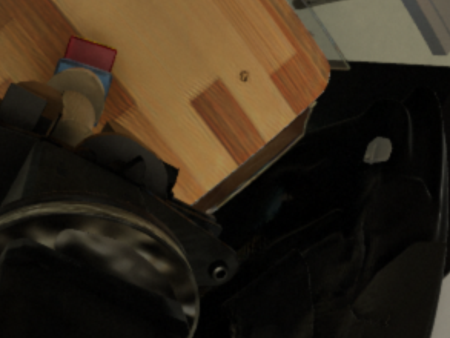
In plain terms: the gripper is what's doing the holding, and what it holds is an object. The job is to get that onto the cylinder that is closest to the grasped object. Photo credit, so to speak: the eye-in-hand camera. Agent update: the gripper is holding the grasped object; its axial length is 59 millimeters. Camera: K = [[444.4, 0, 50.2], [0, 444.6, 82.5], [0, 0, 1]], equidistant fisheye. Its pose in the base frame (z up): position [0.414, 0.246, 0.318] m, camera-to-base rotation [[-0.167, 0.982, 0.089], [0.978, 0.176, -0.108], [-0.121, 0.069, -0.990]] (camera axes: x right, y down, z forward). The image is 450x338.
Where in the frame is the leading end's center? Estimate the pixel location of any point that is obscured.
(68, 116)
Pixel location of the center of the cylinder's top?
(72, 101)
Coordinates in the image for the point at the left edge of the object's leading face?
(41, 116)
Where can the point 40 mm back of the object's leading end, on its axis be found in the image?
(67, 140)
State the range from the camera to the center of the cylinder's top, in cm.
20.5 cm
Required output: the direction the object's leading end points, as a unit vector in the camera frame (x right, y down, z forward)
[0.04, -0.14, 0.99]
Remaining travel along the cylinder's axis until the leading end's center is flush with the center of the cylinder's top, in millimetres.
Unclear when looking along the axis: roughly 0 to 17 mm. A look from the side would help.
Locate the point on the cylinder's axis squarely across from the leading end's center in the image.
(72, 101)
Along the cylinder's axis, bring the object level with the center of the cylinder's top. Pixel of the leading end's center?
(68, 115)
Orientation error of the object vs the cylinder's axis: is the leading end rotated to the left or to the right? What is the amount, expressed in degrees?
Left, 5°
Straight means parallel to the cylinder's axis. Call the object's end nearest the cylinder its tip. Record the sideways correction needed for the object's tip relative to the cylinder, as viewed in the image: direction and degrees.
Right, 5°
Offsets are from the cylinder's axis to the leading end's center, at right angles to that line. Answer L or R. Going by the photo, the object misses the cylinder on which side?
L
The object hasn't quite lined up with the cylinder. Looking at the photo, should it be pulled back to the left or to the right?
It should be pulled back to the right.
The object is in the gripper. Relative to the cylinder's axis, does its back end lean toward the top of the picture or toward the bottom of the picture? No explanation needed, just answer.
Down
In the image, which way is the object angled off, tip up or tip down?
Tip up
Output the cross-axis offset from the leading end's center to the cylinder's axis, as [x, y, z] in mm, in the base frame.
[-7.0, 0.7, 0.0]
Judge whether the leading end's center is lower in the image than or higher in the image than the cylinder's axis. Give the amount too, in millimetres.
Lower, 7 mm
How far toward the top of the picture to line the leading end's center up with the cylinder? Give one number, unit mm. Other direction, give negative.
+7
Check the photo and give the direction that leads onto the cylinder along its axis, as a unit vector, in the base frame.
[0.00, 0.00, -1.00]
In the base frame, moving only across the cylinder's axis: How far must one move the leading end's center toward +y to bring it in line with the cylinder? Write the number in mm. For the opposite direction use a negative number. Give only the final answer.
+1
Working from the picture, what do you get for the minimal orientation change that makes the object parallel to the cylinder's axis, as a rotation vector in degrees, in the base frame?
[5, -3, 0]
